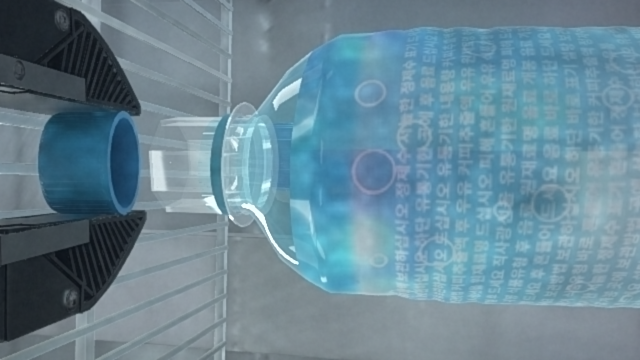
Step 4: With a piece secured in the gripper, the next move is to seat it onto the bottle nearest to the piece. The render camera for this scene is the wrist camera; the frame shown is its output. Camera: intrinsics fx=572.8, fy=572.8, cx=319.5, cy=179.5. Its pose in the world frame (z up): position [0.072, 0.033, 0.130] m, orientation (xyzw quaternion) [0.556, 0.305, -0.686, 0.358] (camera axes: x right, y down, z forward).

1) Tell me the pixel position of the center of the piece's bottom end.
[126, 163]
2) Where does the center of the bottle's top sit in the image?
[171, 163]
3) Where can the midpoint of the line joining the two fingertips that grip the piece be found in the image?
[105, 163]
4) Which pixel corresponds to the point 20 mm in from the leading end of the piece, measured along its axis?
[59, 163]
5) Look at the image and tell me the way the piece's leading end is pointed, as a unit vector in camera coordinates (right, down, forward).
[1.00, -0.01, 0.03]
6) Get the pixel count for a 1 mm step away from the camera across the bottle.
1.7
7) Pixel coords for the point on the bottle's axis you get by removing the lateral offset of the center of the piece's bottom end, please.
[95, 162]
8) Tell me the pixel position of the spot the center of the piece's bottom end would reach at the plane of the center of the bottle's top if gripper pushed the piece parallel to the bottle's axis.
[195, 164]
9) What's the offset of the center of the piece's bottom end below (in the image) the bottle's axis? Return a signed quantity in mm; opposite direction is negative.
0.0
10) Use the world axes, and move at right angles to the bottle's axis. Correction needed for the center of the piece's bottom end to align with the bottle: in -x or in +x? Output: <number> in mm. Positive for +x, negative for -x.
9.2
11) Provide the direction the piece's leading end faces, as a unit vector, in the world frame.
[-0.15, -0.17, -0.97]
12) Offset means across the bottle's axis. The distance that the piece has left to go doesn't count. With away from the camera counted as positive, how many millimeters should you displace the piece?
-16.0 mm
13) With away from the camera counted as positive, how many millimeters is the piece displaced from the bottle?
16.0 mm
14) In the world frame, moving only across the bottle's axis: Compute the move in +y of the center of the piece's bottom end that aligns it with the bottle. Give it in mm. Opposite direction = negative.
13.1
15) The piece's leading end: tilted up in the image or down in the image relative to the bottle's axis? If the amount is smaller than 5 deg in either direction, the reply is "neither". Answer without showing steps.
neither
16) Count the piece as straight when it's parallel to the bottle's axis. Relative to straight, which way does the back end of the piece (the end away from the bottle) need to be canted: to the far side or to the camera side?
Far side
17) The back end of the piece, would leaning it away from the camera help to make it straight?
Yes
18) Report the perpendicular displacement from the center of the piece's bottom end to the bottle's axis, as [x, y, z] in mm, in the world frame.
[9.2, 13.1, 0.0]
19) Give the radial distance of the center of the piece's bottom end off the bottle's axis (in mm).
16.0 mm
